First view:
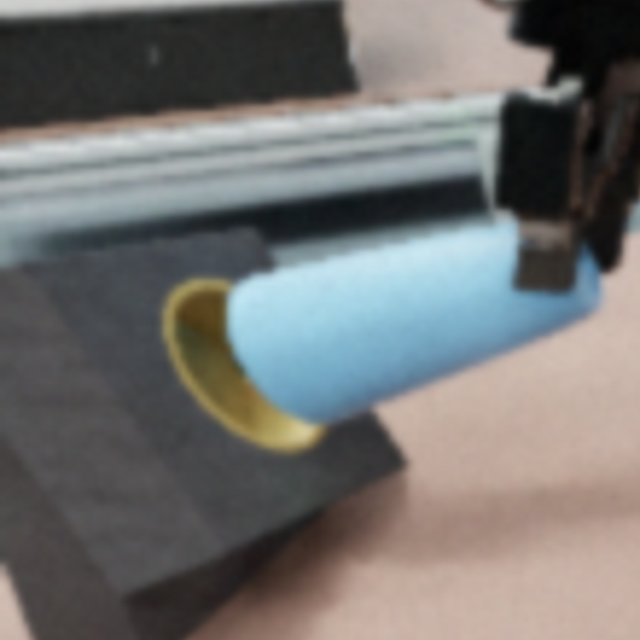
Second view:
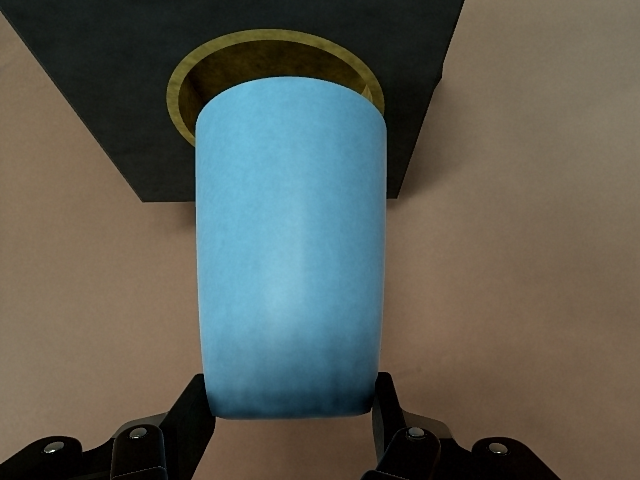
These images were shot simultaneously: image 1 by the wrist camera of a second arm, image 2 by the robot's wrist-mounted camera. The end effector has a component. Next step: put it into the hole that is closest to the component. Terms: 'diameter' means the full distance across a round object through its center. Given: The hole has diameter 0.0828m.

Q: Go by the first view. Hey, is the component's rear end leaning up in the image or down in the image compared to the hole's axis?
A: down
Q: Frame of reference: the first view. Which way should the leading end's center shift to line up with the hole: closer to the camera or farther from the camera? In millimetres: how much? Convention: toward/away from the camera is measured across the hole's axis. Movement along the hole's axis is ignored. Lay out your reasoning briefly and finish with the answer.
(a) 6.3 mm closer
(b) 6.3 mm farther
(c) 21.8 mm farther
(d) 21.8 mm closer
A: The first view: leading end at (292, 351), hole at (252, 364)
The second view: leading end at (292, 139), hole at (277, 117)
Let g be the gap along the axis, d the offset away from the first view's camera, and s the offset downward in the first view
s ≈ 0.4 mm
In the first view it looks 13.1 mm out along the axis: 0.91 g + 0.42 d = 13.1
In the second view it looks 6.3 mm across the axis (right is positive): 0.99 d + 0.13 s = 6.3
Solving: g = 11.5 mm, d = 6.3 mm
So: a
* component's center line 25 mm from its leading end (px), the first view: (361, 330)
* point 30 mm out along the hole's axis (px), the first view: (334, 335)
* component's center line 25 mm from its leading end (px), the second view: (292, 192)
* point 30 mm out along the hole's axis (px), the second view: (276, 176)
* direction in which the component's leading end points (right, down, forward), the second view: [-0.02, -0.94, 0.34]
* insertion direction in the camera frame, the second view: [-0.02, -0.92, 0.40]
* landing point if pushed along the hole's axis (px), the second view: (292, 117)
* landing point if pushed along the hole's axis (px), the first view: (260, 362)
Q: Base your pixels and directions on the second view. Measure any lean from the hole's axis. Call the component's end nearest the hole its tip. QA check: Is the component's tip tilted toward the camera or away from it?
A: The tip is tilted 4° toward the camera.
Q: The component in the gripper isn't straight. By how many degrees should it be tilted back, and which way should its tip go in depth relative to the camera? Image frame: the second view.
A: 4°, tip away from the camera
